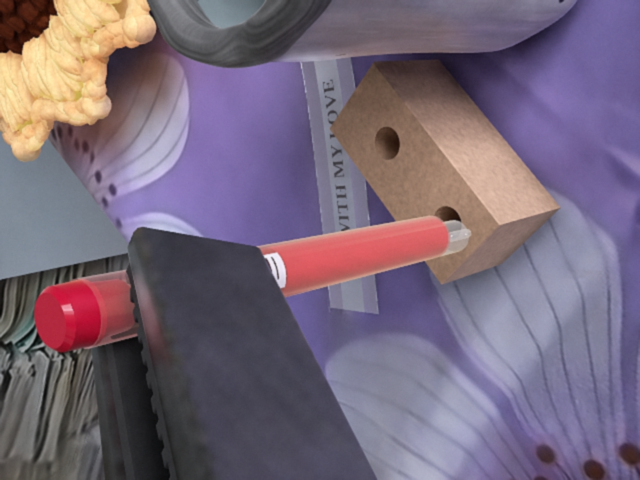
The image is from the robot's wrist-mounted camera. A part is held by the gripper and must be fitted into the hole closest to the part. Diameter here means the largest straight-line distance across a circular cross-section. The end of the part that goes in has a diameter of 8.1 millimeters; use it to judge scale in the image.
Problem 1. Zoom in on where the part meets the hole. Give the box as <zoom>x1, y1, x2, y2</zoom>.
<zoom>350, 150, 540, 340</zoom>
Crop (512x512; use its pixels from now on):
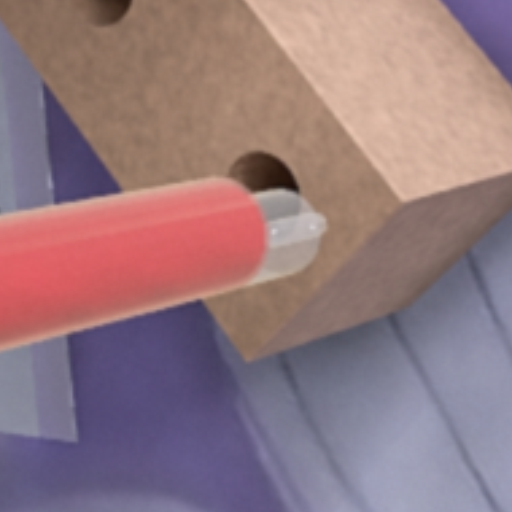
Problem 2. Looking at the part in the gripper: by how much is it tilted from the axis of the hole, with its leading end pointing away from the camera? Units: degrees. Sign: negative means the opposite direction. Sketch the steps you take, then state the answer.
If it were straight, the part would be seen about 37° from end-on
It's seen about 29° from end-on
Its back end leans 37 - 29 = 8° toward the camera, so its leading end points away from the camera
=> +8
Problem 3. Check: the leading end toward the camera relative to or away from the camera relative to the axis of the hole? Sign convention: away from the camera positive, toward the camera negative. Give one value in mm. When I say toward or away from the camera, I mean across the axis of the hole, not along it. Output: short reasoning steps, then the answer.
Leading end at (320, 223), hole at (262, 198)
Gap along the axis ≈ 2.5 mm
Pushed straight in, it lands at (335, 218)
Its miss has a component of 65.2 px toward the camera
Scale that way ≈ 8.08 px/mm
Offset = 65.2 / 8.08 = 8.1 mm
=> -8.1
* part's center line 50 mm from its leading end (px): (13, 293)
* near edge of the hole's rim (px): (299, 187)
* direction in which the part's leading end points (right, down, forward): [0.63, -0.12, 0.77]
